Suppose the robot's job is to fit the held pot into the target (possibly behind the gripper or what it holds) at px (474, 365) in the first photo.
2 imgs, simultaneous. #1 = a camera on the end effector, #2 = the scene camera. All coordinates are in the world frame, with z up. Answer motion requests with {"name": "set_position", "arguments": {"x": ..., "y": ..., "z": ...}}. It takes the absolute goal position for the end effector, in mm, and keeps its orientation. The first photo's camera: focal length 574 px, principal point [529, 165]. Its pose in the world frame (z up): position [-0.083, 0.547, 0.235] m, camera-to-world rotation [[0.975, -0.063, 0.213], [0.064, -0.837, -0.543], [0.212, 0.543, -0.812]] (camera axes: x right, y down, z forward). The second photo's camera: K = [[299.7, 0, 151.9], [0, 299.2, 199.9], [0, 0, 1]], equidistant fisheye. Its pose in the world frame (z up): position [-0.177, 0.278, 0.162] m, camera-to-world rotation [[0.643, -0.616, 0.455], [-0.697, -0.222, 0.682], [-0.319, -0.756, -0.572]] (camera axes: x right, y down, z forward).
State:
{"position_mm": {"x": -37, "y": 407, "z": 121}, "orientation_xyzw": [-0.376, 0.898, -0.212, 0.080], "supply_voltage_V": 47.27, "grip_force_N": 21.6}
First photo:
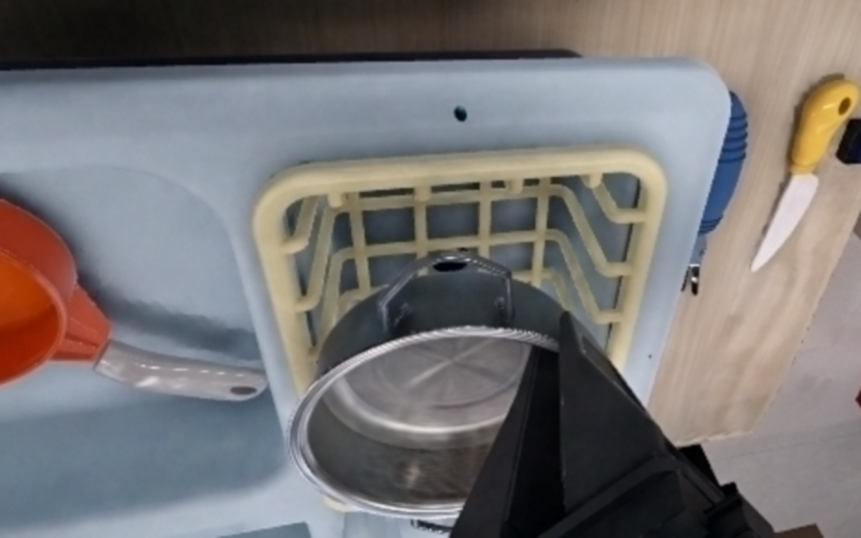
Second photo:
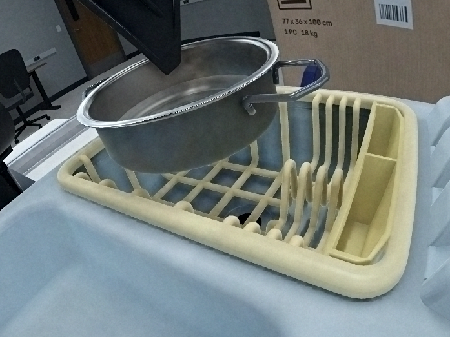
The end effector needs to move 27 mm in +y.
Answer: {"name": "set_position", "arguments": {"x": -37, "y": 434, "z": 121}}
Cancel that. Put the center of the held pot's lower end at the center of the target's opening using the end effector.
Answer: {"name": "set_position", "arguments": {"x": -28, "y": 390, "z": 113}}
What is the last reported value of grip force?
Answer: 21.6 N
